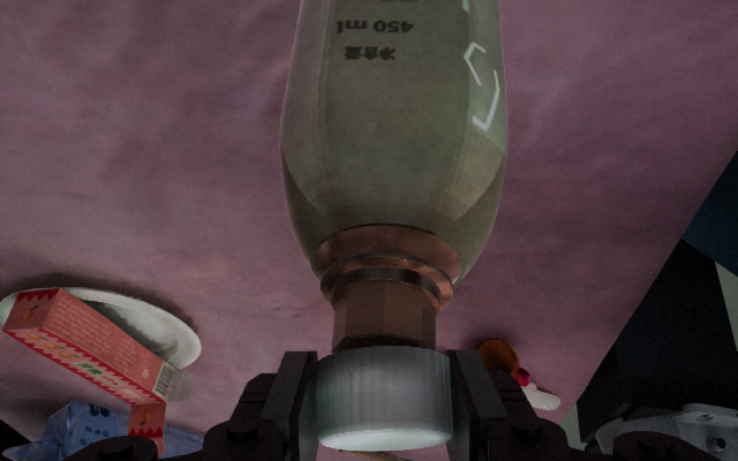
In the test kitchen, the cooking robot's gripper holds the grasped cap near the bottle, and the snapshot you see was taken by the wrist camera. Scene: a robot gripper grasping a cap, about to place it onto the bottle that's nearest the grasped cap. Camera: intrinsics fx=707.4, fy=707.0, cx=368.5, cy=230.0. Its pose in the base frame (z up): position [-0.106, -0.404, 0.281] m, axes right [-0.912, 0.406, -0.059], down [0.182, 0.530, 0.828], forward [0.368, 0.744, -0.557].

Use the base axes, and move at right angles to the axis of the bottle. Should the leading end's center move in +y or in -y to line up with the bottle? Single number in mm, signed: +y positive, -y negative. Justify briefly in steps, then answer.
Move right ≈ 0.0 mm, along [-0.91, 0.41, 0.00]
Move away from the camera ≈ 7.0 mm, along [0.41, 0.91, 0.00]
y: 0.0 × 0.41 + 7.0 × 0.91 = 6.4 mm
So: 6.4
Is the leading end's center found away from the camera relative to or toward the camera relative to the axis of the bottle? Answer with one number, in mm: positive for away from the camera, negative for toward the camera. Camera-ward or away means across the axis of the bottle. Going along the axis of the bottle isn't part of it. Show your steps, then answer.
Leading end at [382, 363], bottle at [383, 354]
Gap along the axis ≈ 5.1 mm
Pushed straight on, it lands at [384, 341]
Its miss has a component of 13.2 px toward the camera
Scale that way ≈ 1.89 px/mm
Offset = 13.2 / 1.89 = 7.0 mm
So: -7.0
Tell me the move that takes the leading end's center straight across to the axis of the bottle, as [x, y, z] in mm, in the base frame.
[2.9, 6.4, 0.0]
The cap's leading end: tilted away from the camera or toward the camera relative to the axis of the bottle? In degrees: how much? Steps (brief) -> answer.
Leading end at [382, 363]
10 mm back along its center line: [384, 410]
If it were straight, that would be at [380, 408]
The difference has a component of 2.6 px away from the camera
At about 1.68 px/mm, that's 2.6 / 1.68 = 1.5 mm
Its tail end leans asin(1.5 / 10) = 9° that way, so its leading end points toward the camera
So: Toward, 9 deg
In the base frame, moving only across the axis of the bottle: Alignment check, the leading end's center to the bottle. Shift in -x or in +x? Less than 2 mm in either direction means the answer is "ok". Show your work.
Move right ≈ 0.0 mm, along [-0.91, 0.41, 0.00]
Move away from the camera ≈ 7.0 mm, along [0.41, 0.91, 0.00]
x: 0.0 × -0.91 + 7.0 × 0.41 = 2.9 mm
So: +x
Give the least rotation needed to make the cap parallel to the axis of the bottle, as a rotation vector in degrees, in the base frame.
[10, 1, 0]
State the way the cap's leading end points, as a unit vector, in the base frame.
[0.02, -0.18, -0.98]
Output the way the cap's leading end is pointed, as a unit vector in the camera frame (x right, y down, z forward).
[-0.03, -0.91, 0.42]
